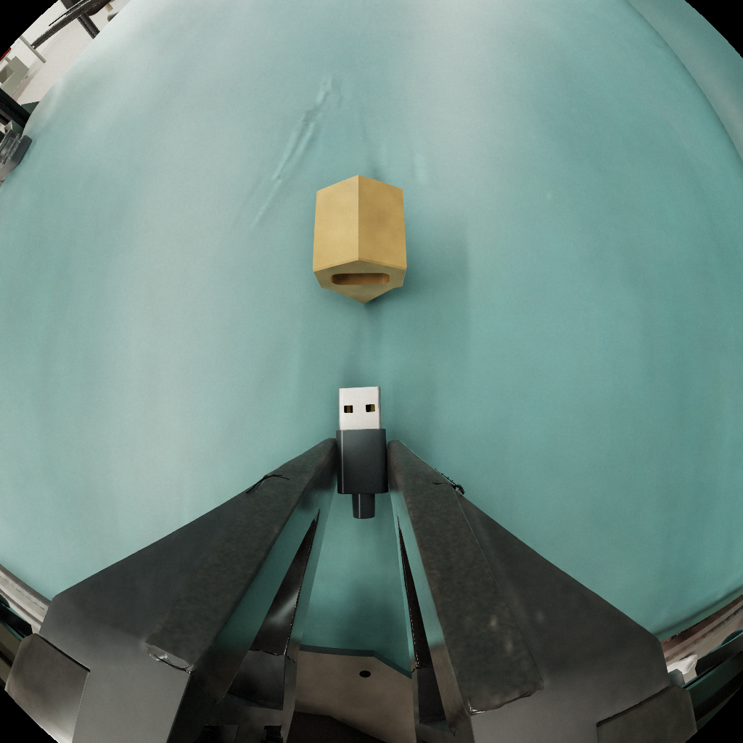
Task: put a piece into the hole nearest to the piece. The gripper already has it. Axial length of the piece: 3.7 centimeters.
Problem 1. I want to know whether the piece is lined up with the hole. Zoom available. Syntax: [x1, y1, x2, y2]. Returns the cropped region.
[150, 220, 560, 630]
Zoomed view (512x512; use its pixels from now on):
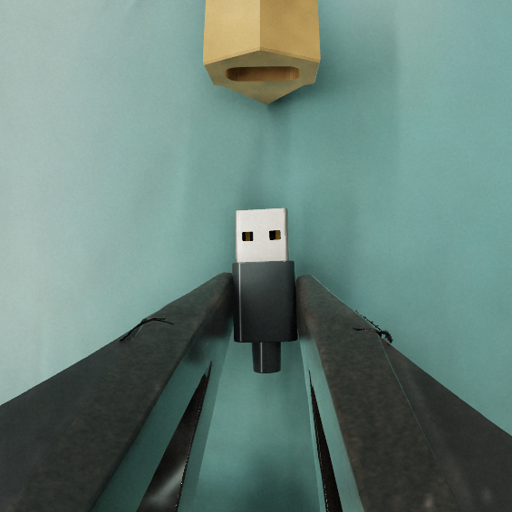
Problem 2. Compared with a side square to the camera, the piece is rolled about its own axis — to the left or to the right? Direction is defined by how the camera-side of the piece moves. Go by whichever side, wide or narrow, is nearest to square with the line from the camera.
left
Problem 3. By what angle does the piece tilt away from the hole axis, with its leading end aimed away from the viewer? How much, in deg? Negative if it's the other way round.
10
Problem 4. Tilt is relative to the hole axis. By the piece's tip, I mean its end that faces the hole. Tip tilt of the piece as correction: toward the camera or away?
As correction, the tip should be tilted 10° toward the camera.
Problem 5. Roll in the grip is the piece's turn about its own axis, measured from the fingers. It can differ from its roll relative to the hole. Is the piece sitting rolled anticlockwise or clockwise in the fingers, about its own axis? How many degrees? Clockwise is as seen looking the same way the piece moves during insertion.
anticlockwise, 4 deg
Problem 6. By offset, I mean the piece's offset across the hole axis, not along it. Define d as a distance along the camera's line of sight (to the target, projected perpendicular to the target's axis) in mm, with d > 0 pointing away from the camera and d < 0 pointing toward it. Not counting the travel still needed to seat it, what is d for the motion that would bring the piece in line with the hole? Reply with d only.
-6
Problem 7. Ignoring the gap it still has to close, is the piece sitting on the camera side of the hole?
No
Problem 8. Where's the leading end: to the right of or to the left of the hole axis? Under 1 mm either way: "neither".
neither
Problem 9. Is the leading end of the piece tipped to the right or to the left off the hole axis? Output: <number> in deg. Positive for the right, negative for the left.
-1
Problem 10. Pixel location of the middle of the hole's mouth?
(262, 74)
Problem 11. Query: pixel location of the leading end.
(261, 211)
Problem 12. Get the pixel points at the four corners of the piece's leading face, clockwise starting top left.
(234, 210), (286, 208), (288, 211), (238, 214)
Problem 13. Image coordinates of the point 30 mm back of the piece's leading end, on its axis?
(266, 341)
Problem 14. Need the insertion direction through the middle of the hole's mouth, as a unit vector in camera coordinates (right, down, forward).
[-0.01, -1.00, 0.07]
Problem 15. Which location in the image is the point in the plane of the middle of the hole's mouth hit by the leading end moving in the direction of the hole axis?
(261, 82)
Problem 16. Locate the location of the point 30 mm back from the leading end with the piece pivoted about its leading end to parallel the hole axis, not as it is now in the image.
(263, 336)
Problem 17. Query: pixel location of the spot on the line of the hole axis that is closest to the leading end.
(263, 210)
